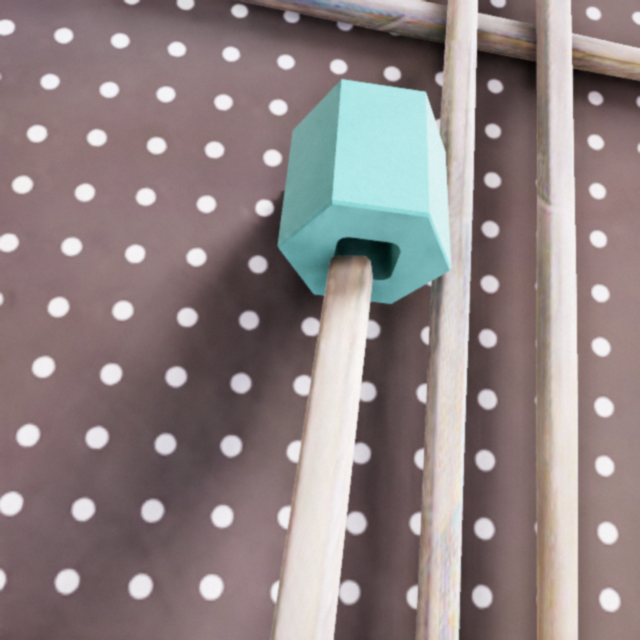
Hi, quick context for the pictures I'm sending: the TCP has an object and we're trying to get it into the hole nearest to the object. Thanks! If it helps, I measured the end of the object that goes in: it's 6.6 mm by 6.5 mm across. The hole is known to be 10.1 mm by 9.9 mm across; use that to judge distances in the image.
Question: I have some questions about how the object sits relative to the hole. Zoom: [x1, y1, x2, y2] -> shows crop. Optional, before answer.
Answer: [220, 160, 480, 420]
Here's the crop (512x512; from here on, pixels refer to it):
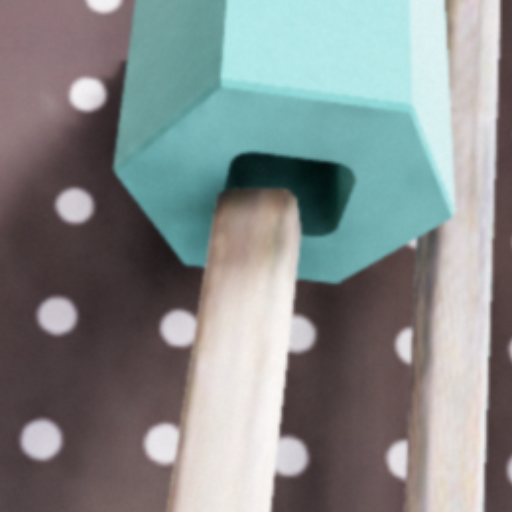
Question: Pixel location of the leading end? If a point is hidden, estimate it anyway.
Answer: (259, 210)
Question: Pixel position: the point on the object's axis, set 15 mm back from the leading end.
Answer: (240, 369)
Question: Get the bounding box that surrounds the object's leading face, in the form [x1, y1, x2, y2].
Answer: [214, 184, 302, 235]
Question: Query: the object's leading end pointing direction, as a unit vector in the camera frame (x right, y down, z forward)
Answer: [0.12, -0.83, 0.55]
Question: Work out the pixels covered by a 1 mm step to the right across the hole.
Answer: 12.6
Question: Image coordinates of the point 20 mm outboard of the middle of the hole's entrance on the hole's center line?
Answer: (276, 424)
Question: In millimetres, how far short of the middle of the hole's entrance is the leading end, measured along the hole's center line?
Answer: 0 mm
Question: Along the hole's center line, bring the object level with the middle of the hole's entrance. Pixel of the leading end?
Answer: (259, 208)
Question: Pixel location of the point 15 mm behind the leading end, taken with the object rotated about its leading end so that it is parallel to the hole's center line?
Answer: (251, 375)
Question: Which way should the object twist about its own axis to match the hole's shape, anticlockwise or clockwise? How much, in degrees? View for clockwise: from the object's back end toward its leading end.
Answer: 16 degrees clockwise
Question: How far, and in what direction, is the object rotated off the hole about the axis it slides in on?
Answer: 16 degrees counterclockwise
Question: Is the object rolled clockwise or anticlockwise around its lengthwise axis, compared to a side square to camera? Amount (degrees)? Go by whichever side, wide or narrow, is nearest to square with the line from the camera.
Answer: 11 degrees anticlockwise
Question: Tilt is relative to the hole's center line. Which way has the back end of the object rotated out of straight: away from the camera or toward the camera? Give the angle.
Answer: Toward the camera, 3°
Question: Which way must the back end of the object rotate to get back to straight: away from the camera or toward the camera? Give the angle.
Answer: Away from the camera, 3°
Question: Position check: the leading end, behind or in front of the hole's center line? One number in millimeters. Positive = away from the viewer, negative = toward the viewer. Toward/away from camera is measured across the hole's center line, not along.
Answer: 2
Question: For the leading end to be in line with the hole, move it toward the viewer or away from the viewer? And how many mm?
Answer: 2 mm toward
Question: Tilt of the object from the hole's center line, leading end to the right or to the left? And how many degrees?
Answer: 3 degrees right
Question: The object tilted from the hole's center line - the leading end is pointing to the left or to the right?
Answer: right
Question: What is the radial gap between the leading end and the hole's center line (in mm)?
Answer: 3
